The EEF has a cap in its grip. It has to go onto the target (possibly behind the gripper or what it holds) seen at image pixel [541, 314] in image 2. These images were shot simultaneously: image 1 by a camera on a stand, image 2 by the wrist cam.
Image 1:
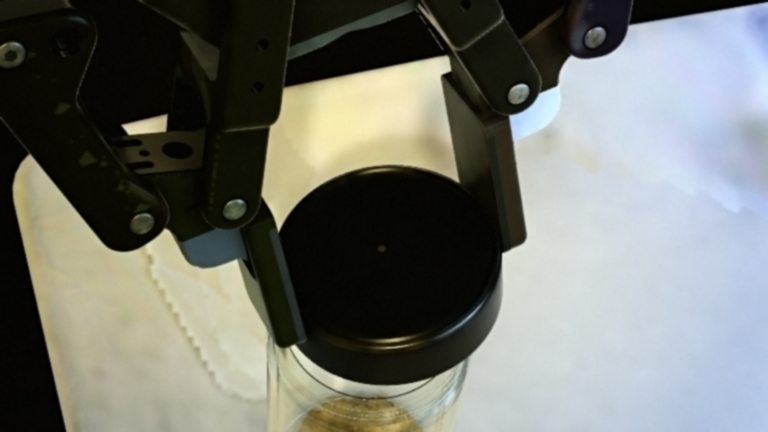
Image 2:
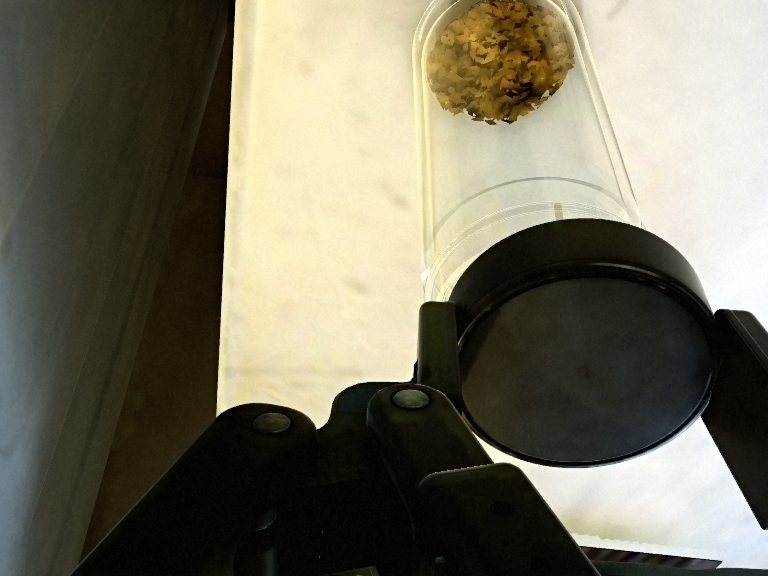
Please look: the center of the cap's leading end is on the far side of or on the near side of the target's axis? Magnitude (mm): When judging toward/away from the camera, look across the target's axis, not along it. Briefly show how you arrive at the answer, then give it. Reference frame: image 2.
Image 2: leading end at (572, 327), target at (541, 314)
Image 1: leading end at (390, 290), target at (371, 314)
Let g be the gap along the axis, d the offset away from image 2's camera, and s the offset to the right in image 2
s ≈ 5.6 mm
In image 2 it looks 3.2 mm out along the axis: 0.74 g + 0.67 d - 0.01 s = 3.2
In image 1 it looks 5.6 mm out along the axis: 0.43 g - 0.66 d + 0.61 s = 5.6
Solving: g = 4.7 mm, d = -0.3 mm
Answer: Near side, 0.3 mm
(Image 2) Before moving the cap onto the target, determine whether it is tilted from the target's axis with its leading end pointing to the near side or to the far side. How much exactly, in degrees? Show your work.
Leading end at (572, 327)
10 mm back along its center line: (579, 360)
If it were straight, that would be at (580, 366)
The difference has a component of 5.5 px to the near side
At about 3.42 px/mm, that's 5.5 / 3.42 = 1.6 mm
Its back end leans asin(1.6 / 10) = 9° that way, so its leading end points to the far side
Answer: Far side, 9°
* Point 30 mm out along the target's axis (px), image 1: (374, 252)
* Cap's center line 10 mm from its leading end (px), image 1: (387, 264)
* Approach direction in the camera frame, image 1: [-0.03, 0.48, 0.88]
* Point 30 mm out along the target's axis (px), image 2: (560, 439)
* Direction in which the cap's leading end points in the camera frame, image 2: [0.05, -0.59, 0.81]
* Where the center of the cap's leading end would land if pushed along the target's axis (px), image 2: (569, 309)
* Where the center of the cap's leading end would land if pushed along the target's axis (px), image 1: (389, 299)
